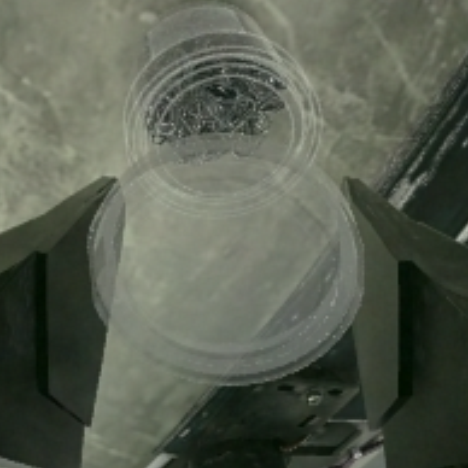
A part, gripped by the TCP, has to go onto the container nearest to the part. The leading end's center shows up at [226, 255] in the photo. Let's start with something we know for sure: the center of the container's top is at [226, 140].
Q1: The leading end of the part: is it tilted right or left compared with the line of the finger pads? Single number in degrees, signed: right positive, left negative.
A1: 0

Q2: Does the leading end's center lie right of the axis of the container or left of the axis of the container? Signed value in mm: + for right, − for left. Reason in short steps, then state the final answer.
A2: Leading end at [226, 255], container at [226, 140]
Gap along the axis ≈ 47.4 mm
Pushed straight on, it lands at [196, 146]
Its miss has a component of 30.2 px left
Scale that way ≈ 3.43 px/mm
Offset = 30.2 / 3.43 = 8.8 mm
So: -8.8

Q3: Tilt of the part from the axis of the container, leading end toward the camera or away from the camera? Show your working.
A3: Leading end at [226, 255]
10 mm back along its center line: [223, 278]
If it were straight, that would be at [234, 286]
The difference has a component of 8.7 px toward the camera
At about 3.23 px/mm, that's 8.7 / 3.23 = 2.7 mm
Its back end leans asin(2.7 / 10) = 16° that way, so its leading end points away from the camera
So: Away

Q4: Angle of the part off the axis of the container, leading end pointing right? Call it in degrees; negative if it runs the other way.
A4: 10
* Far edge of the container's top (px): [244, 202]
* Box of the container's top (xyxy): [144, 64, 306, 205]
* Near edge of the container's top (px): [206, 67]
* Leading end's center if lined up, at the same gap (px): [264, 246]
